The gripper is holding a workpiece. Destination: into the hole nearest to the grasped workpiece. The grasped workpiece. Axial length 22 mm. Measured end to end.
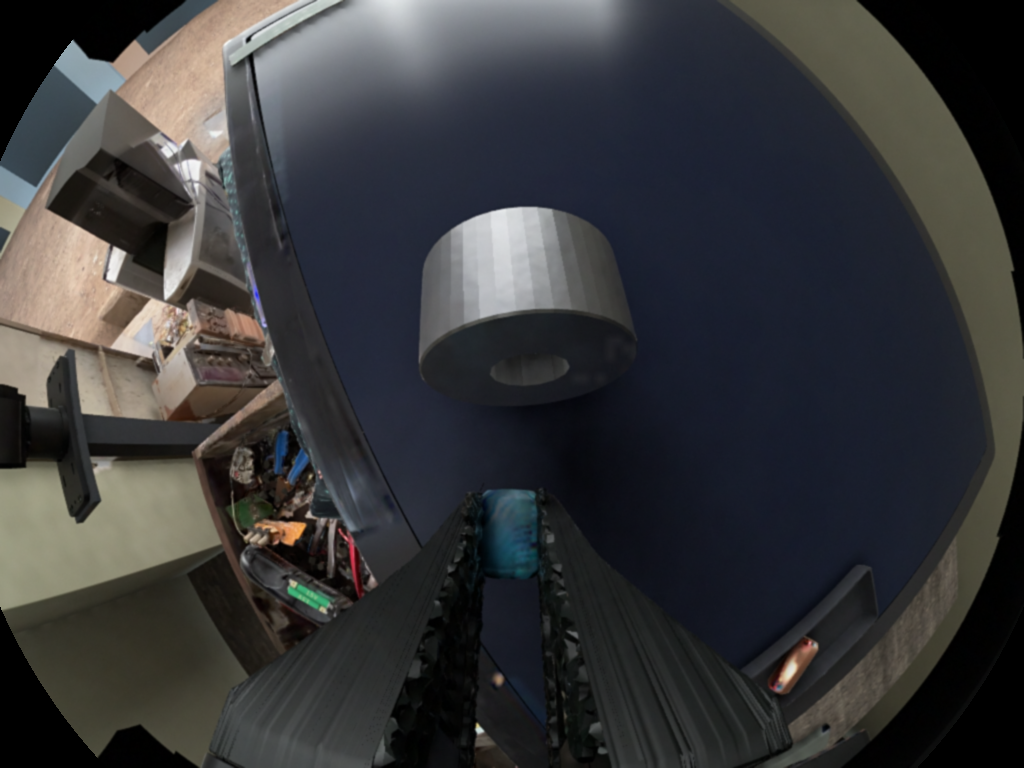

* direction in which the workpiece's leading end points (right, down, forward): [0.01, -0.93, 0.37]
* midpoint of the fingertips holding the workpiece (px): [510, 509]
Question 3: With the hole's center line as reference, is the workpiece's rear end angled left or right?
left
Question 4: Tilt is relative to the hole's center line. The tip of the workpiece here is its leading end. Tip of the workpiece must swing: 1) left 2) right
1
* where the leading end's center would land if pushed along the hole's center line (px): [502, 383]
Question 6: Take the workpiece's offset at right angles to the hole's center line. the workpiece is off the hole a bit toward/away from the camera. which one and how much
away, 7.2 mm
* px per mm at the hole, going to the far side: 1.5
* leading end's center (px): [510, 491]
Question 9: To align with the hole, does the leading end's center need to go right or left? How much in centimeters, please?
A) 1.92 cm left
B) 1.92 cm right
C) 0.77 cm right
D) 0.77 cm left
C
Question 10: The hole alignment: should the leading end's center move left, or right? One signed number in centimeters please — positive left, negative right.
-0.77
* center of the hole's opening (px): [529, 370]
